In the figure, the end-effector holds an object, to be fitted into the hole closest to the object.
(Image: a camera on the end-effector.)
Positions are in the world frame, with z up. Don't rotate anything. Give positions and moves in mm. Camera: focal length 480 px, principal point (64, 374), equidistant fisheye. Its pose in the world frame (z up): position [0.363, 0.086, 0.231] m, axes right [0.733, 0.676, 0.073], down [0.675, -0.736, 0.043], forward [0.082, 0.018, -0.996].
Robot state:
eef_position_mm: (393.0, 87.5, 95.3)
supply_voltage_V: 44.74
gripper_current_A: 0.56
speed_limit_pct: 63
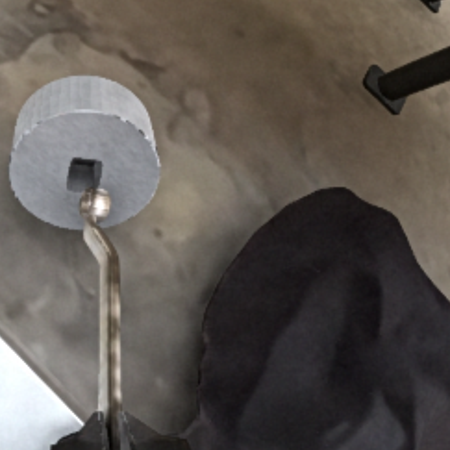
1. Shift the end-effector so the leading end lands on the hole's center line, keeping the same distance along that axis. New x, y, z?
(391.0, 85.4, 94.8)
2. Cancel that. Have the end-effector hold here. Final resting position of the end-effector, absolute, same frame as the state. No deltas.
(393.0, 87.5, 95.3)
